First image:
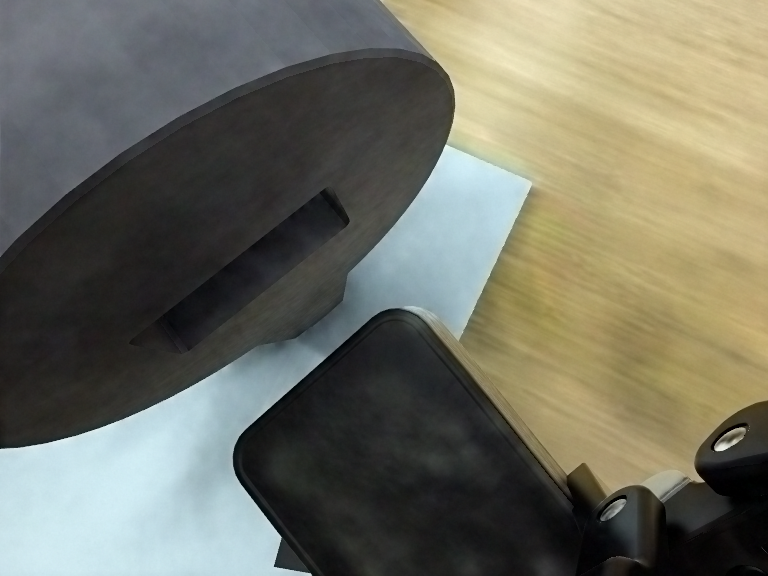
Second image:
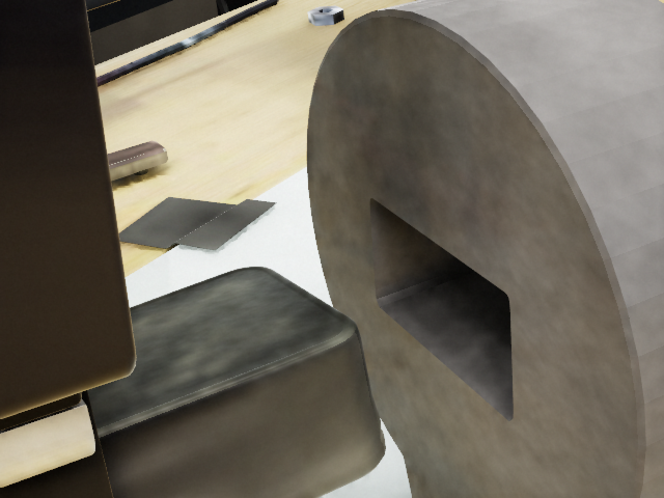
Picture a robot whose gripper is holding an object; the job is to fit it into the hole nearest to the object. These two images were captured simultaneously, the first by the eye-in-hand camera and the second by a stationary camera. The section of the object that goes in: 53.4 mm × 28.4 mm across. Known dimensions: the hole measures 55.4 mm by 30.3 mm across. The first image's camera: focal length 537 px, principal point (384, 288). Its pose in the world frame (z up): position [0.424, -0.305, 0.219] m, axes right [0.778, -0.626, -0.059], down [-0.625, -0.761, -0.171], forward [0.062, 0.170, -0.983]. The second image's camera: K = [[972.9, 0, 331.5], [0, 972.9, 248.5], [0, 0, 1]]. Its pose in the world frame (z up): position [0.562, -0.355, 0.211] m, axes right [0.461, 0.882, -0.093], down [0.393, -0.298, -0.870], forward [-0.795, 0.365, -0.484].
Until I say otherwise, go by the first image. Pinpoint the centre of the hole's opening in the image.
(251, 276)

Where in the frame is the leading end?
(322, 365)

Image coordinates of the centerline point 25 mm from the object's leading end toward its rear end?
(392, 451)

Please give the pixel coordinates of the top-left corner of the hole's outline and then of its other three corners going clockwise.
(122, 346), (333, 181), (350, 223), (184, 354)

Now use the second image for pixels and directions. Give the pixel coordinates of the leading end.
(327, 350)

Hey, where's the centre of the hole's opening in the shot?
(435, 301)

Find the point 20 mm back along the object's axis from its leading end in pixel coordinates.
(239, 386)

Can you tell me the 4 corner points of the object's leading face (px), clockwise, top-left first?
(269, 261), (369, 323), (394, 452), (294, 372)

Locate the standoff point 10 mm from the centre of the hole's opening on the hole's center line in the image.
(395, 316)

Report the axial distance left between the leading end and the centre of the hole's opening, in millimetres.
26.8 mm

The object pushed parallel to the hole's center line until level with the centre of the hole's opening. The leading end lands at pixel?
(436, 309)

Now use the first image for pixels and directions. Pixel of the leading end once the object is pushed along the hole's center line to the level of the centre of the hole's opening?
(254, 277)

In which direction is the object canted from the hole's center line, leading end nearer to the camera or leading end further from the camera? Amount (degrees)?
0 deg

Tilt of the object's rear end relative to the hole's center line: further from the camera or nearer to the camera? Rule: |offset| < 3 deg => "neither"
neither

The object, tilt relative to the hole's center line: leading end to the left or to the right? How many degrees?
left, 1 deg

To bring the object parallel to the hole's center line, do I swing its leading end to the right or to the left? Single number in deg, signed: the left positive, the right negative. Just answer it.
-1

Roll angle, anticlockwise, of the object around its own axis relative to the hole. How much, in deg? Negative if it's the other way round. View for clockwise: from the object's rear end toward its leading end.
10

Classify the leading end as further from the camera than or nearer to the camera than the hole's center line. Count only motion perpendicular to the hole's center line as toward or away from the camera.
further

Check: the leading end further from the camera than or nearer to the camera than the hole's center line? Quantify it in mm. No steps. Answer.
further, 1.6 mm

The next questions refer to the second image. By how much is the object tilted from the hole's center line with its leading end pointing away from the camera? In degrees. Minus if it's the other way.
1

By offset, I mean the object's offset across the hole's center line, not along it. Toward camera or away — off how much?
0.7 mm away from the camera.

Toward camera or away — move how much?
0.7 mm toward the camera.
